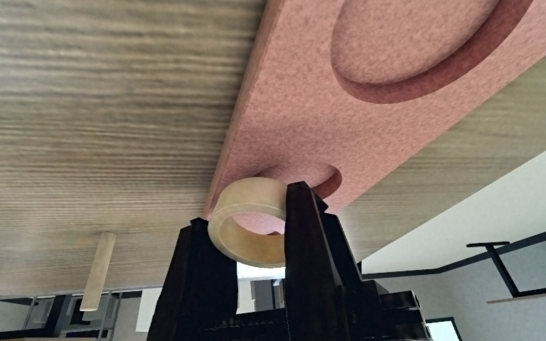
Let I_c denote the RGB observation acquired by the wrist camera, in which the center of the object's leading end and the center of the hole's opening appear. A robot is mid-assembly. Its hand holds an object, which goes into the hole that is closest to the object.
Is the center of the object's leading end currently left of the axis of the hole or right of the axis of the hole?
left
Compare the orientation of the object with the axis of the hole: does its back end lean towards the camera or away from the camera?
towards
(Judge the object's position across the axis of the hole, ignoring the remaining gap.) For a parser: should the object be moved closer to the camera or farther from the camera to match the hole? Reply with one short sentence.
It should be moved farther from the camera.
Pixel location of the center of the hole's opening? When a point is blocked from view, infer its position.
x=294, y=187
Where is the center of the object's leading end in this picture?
x=264, y=211
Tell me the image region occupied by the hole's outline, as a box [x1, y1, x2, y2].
[246, 160, 342, 207]
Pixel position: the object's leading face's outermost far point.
x=266, y=240
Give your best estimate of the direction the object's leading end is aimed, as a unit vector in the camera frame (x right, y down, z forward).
[0.13, -0.62, 0.78]
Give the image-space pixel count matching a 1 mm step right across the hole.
2.1
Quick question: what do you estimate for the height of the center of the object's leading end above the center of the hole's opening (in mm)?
11.7
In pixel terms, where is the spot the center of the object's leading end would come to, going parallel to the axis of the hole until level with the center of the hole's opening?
x=262, y=188
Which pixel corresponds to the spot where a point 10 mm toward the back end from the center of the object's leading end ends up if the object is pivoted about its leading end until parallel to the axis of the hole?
x=266, y=234
